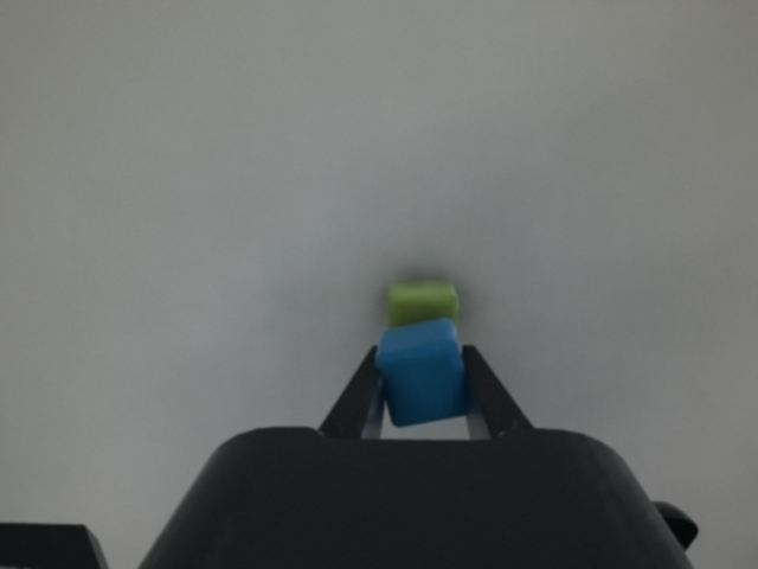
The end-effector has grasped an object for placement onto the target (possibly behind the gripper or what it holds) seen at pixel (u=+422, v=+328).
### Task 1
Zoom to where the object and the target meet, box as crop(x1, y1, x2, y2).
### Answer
crop(330, 240, 510, 420)
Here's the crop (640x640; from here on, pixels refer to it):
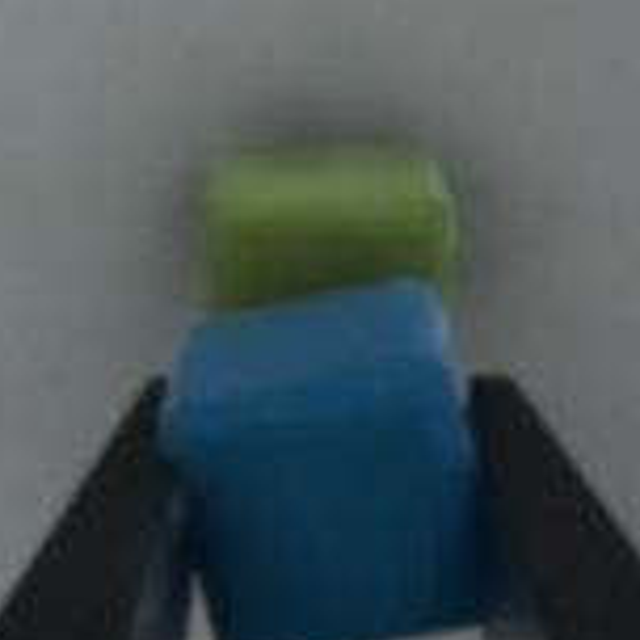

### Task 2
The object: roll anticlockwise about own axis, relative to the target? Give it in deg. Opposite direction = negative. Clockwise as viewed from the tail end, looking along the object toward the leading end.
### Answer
14

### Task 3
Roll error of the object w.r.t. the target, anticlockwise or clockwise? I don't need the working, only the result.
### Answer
anticlockwise

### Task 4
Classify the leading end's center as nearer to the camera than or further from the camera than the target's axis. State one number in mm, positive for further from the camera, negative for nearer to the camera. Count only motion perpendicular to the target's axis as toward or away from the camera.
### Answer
6

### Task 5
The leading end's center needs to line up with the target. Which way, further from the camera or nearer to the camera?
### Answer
nearer

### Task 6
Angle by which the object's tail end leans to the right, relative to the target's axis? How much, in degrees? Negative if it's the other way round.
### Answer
0

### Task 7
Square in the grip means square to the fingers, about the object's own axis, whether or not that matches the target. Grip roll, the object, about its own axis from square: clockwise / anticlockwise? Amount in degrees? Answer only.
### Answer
12° anticlockwise
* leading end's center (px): x=328, y=410
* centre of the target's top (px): x=326, y=316
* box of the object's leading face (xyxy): [177, 269, 478, 544]
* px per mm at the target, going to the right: 9.3
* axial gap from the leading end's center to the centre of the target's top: 11 mm
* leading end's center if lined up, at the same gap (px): x=328, y=351
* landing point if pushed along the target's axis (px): x=326, y=372
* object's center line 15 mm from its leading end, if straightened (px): x=331, y=472
